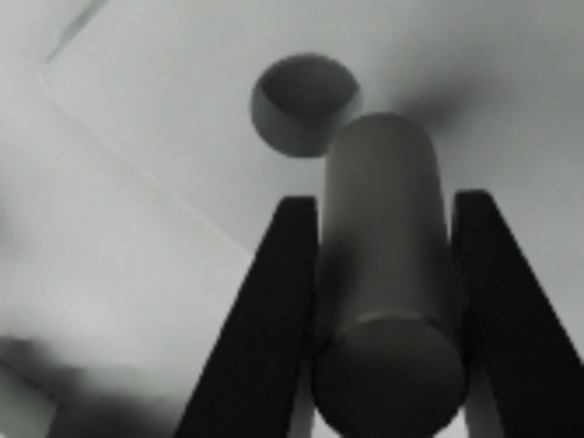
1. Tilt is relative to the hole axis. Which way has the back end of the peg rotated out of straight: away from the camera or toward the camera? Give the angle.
Toward the camera, 2°
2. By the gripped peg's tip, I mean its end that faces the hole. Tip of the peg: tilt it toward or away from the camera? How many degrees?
Toward, 2°
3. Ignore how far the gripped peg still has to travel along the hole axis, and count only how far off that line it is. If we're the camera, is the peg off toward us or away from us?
away from us
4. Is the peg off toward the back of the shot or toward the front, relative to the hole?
Toward the back
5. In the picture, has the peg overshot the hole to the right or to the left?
It has overshot to the right.
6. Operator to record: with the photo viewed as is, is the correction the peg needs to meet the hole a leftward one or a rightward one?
Leftward
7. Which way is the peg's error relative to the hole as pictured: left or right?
Right
